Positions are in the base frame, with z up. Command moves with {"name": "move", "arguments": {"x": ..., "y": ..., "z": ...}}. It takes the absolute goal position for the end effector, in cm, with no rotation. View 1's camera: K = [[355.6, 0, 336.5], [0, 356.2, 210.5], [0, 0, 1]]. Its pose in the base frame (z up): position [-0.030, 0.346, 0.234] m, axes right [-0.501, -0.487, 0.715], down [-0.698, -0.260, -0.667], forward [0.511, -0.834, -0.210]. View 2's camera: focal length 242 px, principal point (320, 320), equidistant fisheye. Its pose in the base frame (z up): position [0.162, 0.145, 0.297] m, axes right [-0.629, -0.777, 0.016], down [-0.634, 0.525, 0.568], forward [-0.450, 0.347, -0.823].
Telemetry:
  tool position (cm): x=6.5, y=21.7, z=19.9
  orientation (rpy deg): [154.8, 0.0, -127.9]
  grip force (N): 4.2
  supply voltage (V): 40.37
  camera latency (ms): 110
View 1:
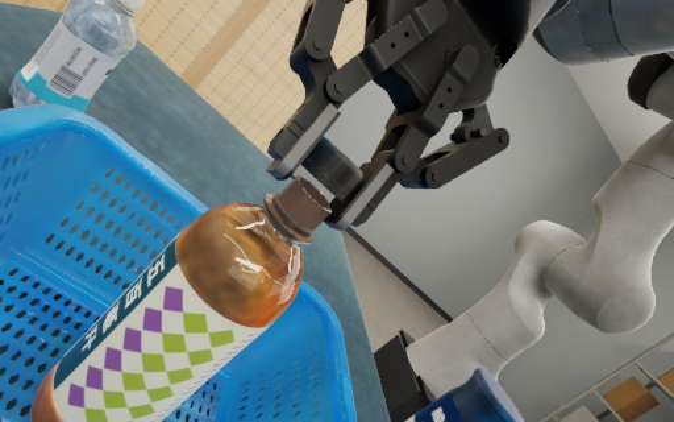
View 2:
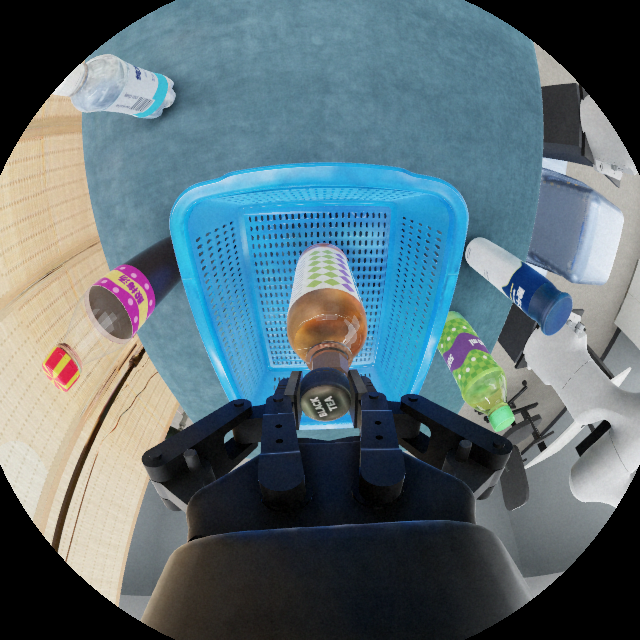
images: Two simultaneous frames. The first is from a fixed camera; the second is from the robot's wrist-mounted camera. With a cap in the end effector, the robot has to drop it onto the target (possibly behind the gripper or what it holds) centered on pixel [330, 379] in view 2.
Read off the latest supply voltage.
40.37 V

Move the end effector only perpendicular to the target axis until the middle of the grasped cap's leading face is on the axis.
{"name": "move", "arguments": {"x": 6.3, "y": 21.4, "z": 19.9}}
